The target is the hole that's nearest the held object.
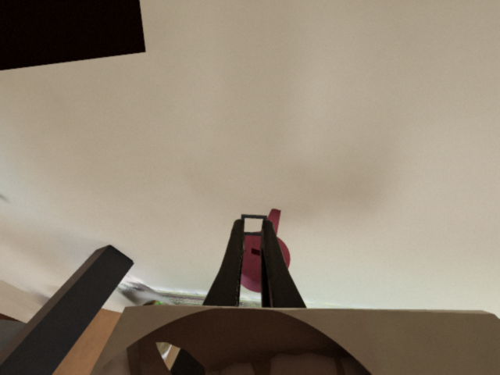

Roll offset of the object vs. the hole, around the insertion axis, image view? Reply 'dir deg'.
ccw 17

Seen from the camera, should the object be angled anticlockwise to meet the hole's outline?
No

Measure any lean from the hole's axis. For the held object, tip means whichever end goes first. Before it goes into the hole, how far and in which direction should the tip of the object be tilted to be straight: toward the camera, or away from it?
6° toward the camera

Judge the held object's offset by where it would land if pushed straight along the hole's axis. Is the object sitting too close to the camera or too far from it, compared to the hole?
Too close

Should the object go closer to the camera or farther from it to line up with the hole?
Farther
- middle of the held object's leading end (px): (252, 234)
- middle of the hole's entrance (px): (261, 253)
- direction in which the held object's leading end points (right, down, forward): [-0.05, 0.70, 0.71]
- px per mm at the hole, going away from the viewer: 1.2
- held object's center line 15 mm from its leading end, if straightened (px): (253, 217)
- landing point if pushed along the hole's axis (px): (249, 265)
